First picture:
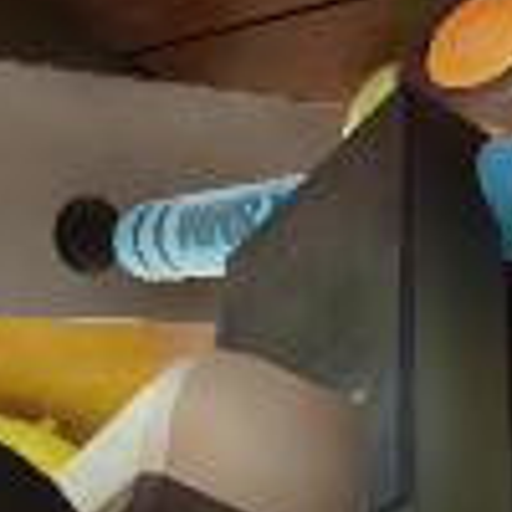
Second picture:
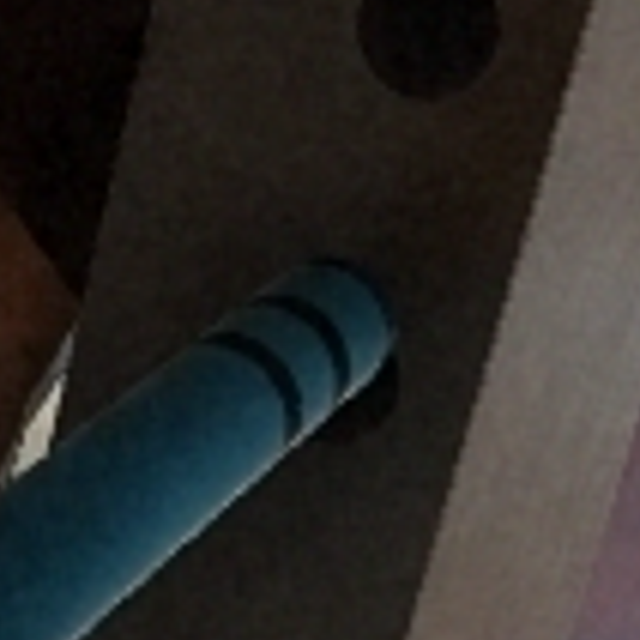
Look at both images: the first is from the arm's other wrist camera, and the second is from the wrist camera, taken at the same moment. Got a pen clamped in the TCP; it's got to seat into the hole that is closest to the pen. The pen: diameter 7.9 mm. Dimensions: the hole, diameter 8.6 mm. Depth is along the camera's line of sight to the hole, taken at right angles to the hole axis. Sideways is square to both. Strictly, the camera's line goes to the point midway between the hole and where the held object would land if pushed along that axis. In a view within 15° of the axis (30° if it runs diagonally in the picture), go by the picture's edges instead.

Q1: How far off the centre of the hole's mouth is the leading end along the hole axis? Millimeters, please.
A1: 3.5 mm
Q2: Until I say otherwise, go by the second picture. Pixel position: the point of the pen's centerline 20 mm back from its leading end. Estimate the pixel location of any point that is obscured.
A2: (181, 444)
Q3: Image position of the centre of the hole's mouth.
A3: (332, 375)
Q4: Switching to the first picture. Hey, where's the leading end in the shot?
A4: (144, 241)
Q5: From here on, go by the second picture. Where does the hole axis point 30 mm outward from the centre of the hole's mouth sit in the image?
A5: (107, 484)
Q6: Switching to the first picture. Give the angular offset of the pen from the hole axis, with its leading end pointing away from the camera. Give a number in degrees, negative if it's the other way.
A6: 11
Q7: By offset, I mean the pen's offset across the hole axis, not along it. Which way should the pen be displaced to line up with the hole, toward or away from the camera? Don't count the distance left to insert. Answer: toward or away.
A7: toward
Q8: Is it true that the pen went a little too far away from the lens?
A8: Yes
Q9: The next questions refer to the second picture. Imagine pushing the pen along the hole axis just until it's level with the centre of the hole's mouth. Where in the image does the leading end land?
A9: (360, 306)
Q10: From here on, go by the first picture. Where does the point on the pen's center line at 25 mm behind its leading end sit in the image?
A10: (241, 230)
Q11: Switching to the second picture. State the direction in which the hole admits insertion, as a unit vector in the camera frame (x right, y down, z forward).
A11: [0.50, -0.17, 0.85]
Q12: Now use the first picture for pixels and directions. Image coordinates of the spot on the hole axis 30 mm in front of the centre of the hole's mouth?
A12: (254, 221)
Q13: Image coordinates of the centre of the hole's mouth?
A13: (89, 235)
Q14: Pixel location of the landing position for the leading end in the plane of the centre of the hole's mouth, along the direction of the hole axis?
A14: (127, 242)
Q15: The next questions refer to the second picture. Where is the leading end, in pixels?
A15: (338, 315)
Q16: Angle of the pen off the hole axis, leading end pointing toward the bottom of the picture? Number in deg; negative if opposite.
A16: -8
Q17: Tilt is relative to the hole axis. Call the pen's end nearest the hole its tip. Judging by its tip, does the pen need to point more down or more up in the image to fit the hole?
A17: down
